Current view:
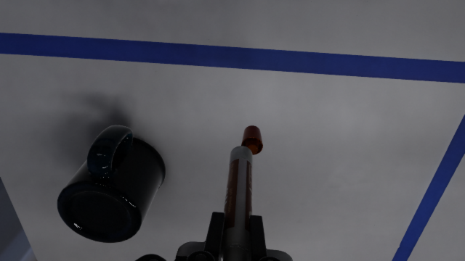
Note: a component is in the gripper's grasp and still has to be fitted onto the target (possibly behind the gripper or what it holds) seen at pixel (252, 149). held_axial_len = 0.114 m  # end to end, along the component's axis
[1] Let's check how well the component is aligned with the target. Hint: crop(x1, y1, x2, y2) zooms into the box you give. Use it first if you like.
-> crop(190, 110, 290, 210)
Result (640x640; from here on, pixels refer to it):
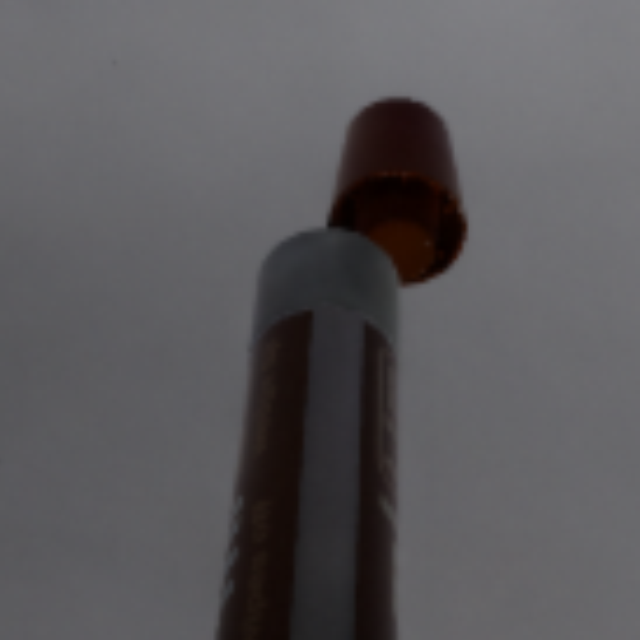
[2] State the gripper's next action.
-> Move the component 0.0084 m to the right and 0.0025 m away from the viewer. Then push it straight on.
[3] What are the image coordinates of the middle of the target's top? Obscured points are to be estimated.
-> (396, 252)
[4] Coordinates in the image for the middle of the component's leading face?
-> (328, 287)
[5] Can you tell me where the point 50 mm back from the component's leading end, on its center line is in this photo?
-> (311, 566)
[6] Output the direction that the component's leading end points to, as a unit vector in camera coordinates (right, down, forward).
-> [0.06, -0.49, 0.87]
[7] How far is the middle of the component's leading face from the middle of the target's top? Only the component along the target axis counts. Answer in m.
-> 0.0118 m
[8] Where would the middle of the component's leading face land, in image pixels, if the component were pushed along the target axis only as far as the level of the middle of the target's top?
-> (330, 234)
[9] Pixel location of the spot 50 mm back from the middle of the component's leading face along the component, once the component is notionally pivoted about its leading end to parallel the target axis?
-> (314, 570)
